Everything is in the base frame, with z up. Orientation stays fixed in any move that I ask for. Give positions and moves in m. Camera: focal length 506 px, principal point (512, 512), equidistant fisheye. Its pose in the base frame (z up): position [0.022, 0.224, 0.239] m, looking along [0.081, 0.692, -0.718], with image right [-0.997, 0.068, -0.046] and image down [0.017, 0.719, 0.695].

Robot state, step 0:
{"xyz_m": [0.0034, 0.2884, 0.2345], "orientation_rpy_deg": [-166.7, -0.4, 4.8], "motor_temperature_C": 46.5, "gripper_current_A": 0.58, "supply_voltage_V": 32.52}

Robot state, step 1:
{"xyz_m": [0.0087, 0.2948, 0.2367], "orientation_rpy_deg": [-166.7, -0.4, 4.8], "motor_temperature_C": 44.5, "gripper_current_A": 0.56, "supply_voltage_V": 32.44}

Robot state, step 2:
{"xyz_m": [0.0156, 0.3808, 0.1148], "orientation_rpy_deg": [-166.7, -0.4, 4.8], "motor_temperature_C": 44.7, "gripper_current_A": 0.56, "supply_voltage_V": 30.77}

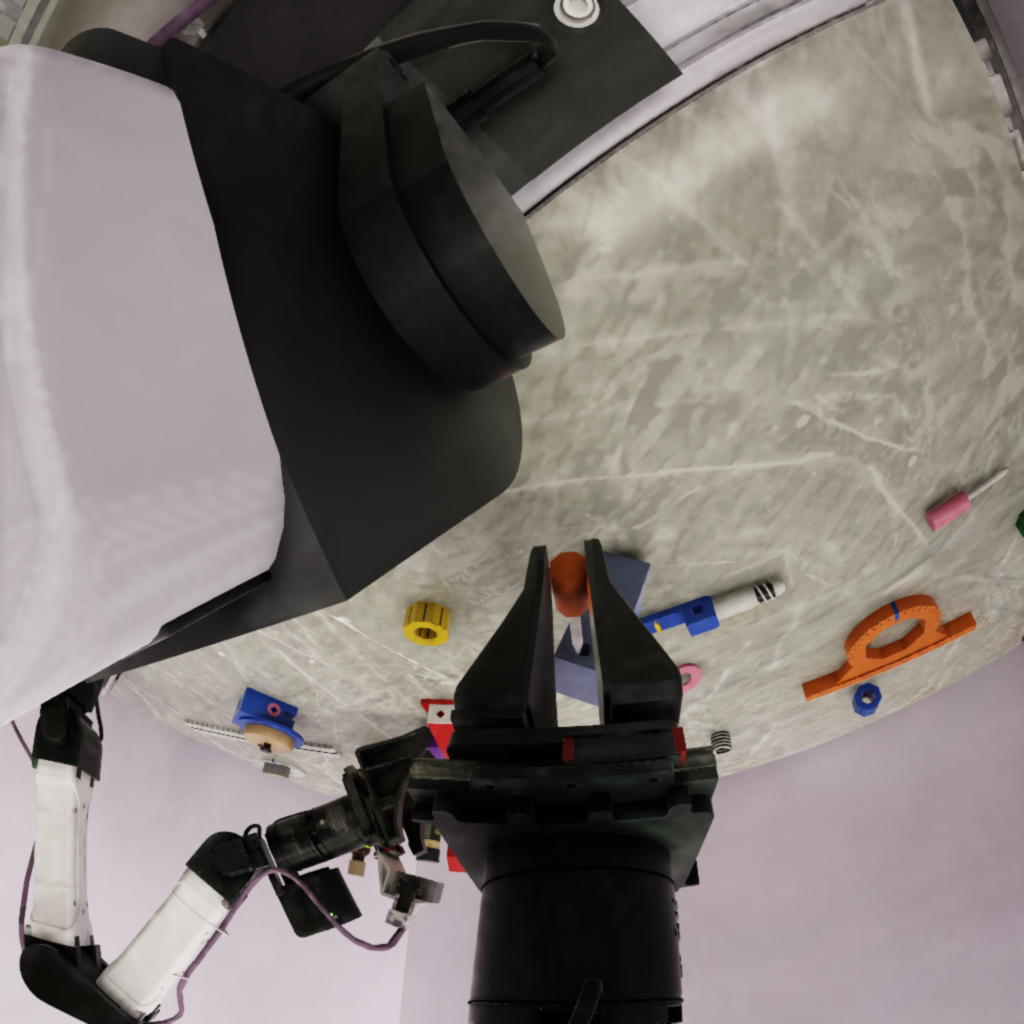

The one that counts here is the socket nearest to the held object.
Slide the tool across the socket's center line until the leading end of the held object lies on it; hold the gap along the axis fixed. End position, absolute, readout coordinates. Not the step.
[0.0124, 0.3808, 0.1117]
